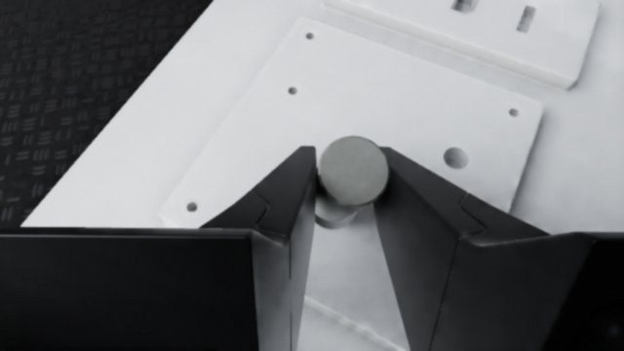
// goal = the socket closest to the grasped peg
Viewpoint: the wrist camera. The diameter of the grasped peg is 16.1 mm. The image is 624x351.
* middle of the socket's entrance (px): (333,205)
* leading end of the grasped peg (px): (332,197)
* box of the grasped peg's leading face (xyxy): [309, 174, 356, 221]
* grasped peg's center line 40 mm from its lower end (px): (348,177)
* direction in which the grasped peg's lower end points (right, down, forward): [-0.05, 0.18, 0.98]
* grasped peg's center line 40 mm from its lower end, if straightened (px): (334,138)
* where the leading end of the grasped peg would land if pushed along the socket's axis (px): (332,204)
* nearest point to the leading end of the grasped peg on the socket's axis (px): (333,199)

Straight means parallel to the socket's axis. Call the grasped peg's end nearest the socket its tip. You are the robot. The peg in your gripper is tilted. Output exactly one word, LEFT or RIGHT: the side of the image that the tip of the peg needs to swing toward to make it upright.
RIGHT

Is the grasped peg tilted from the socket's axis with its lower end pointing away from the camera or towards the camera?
away

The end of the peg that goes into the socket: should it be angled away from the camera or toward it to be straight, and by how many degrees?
Toward the camera, 15°

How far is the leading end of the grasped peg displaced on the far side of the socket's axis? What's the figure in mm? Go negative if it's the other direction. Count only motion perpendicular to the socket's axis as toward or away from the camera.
0.5

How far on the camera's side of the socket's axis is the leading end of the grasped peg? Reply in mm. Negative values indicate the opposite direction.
-0.5
